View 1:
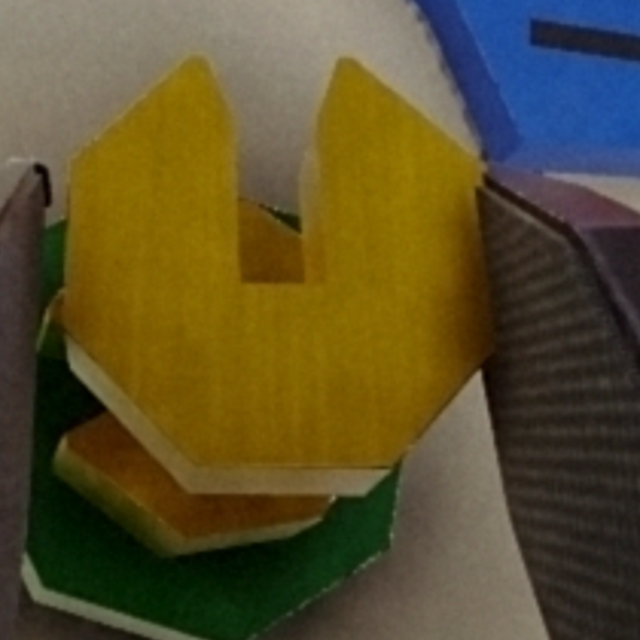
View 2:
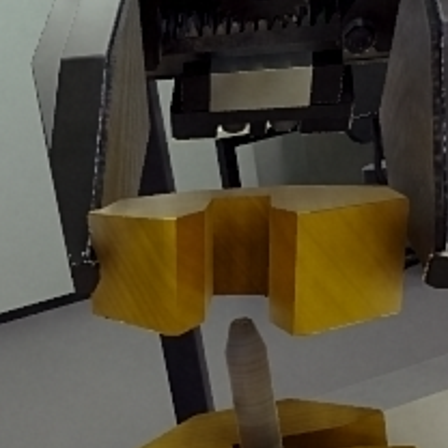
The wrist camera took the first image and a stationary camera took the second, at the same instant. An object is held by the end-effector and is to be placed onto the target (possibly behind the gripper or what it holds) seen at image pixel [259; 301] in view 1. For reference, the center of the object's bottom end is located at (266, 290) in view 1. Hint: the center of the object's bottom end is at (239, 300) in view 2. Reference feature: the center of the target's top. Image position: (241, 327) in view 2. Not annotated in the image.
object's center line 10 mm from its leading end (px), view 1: (277, 254)
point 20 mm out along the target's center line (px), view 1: (319, 220)
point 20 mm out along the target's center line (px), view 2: (217, 174)
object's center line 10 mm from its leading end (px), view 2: (240, 223)
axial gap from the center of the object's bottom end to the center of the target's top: 4 mm
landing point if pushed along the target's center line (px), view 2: (243, 326)
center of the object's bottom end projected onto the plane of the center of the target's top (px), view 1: (257, 303)
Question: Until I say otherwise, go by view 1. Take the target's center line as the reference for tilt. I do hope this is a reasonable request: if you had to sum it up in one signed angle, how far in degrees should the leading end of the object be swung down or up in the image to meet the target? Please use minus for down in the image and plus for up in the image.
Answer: -2°
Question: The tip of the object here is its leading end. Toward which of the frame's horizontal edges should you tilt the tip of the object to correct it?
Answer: Toward the bottom edge
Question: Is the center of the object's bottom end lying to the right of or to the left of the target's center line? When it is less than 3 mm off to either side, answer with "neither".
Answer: neither
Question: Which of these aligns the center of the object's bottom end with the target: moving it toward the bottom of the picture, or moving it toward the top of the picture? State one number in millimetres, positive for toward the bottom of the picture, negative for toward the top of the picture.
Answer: 0
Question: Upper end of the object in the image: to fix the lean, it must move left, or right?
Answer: right
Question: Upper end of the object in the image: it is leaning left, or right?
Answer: left
